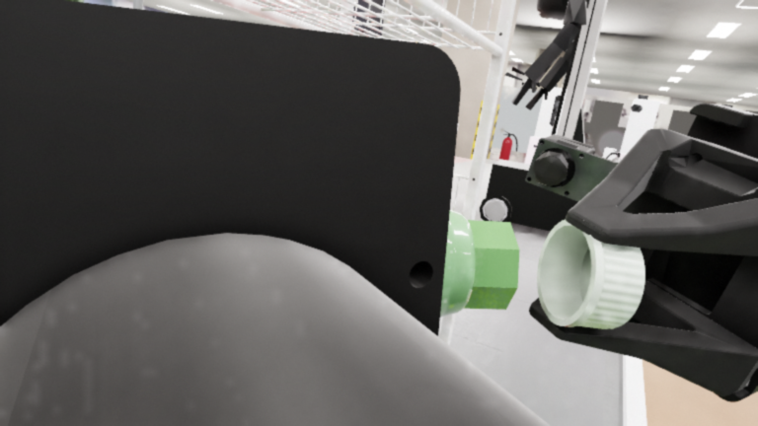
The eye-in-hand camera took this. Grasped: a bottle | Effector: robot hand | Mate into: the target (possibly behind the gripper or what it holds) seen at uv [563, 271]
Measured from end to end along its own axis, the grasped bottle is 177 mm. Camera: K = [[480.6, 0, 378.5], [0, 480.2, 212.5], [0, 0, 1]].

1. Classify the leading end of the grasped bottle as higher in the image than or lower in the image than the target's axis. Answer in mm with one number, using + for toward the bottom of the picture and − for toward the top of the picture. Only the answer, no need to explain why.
0.0

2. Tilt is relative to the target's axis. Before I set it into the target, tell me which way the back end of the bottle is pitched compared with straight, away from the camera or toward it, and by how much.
Away from the camera by 1.9°

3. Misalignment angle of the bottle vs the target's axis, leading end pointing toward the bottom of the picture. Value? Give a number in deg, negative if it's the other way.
-4.7

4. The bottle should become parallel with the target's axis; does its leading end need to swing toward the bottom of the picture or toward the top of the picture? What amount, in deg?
Down, 4.7 degrees
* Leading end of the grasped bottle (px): (501, 263)
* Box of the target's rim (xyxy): [540, 225, 591, 319]
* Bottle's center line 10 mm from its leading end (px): (468, 262)
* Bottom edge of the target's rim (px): (559, 319)
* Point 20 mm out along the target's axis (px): (501, 263)
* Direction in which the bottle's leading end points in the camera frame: [0.99, 0.05, 0.12]
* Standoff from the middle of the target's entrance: 19.7 mm
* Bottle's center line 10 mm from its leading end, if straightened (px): (469, 259)
